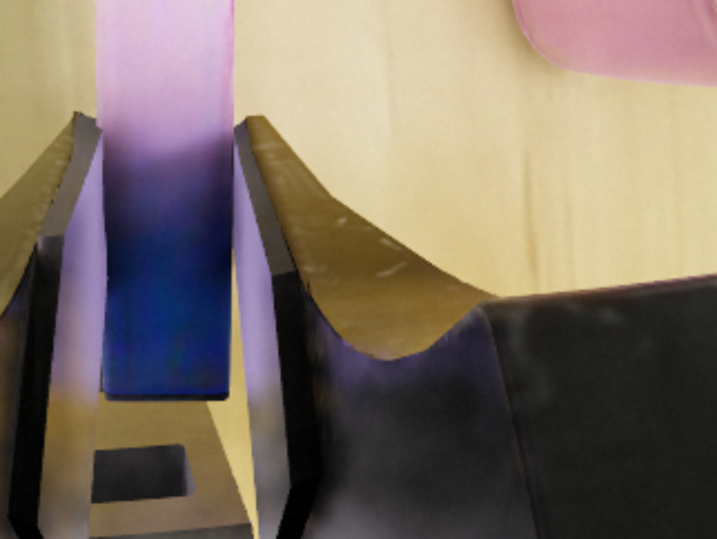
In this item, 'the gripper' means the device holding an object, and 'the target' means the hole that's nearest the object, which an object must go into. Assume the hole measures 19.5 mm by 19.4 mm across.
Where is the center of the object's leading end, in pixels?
(166, 374)
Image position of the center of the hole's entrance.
(126, 473)
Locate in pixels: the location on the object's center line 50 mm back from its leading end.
(165, 63)
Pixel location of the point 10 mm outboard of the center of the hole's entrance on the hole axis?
(122, 415)
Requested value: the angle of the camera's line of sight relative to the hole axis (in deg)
64 deg
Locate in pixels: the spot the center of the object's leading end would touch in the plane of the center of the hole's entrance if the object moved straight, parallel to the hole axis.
(171, 453)
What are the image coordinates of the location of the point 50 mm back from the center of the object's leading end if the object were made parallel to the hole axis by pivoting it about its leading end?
(146, 58)
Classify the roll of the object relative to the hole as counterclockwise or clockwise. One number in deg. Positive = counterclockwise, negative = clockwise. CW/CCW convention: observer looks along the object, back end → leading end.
-5
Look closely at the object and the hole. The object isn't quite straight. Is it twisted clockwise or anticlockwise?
clockwise
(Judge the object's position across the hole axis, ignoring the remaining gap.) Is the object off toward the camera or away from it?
away
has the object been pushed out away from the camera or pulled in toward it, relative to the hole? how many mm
pushed out away from the camera, 6 mm
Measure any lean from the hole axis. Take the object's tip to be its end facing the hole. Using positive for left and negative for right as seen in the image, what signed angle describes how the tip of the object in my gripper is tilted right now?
3°
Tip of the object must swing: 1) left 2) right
2
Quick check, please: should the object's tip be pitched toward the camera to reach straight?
Yes
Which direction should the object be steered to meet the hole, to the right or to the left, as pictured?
It should be steered to the left.
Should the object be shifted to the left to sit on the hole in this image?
Yes
